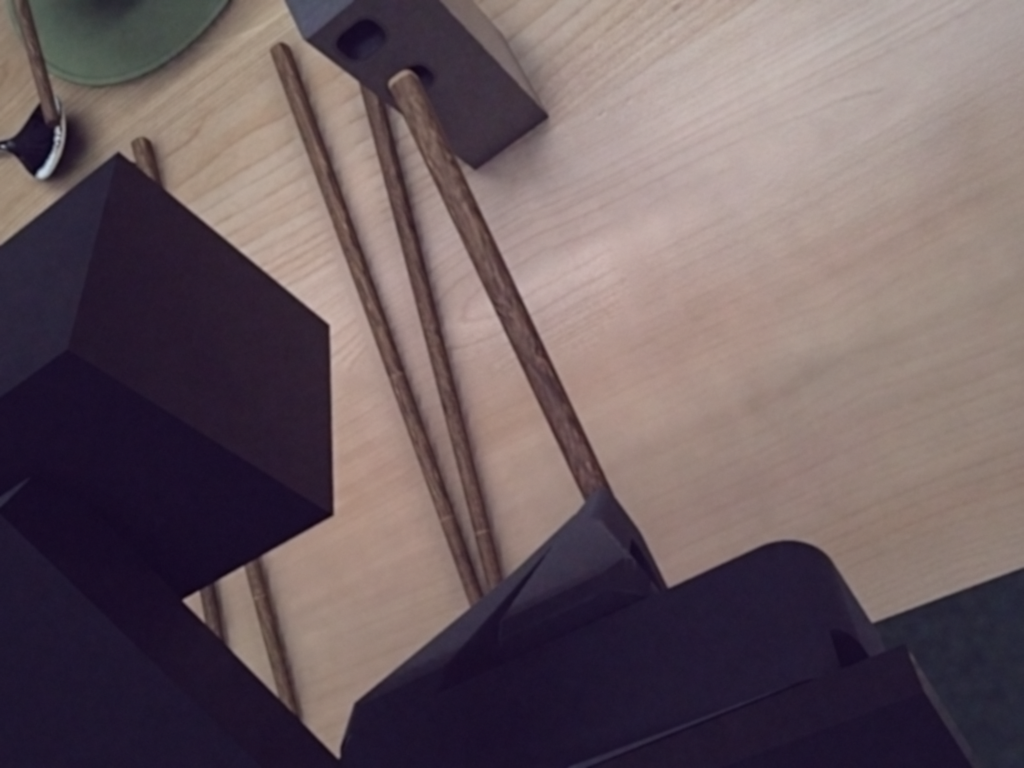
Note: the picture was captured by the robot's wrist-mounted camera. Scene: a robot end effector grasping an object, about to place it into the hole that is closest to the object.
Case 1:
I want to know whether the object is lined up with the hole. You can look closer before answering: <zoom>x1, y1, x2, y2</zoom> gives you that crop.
<zoom>270, 0, 500, 230</zoom>
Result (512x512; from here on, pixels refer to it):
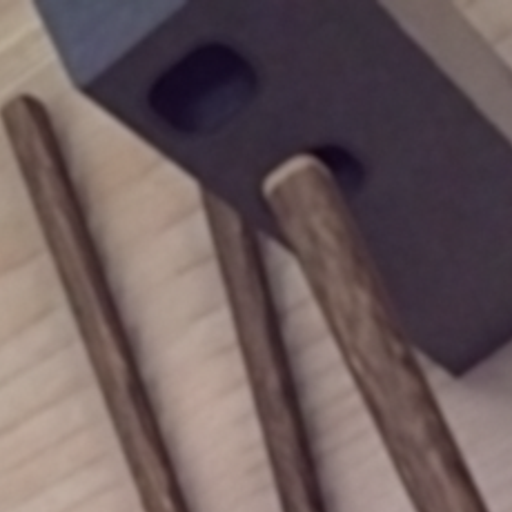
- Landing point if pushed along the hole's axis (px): [239, 71]
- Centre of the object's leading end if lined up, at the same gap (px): [257, 197]
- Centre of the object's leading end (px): [295, 178]
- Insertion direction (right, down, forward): [-0.42, -0.85, 0.31]
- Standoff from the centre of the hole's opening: 17 mm
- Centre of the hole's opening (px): [203, 89]
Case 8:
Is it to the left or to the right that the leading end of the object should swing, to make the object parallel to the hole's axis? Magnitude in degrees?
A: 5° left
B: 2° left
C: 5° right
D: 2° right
B
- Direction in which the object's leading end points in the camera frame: [-0.39, -0.86, 0.32]
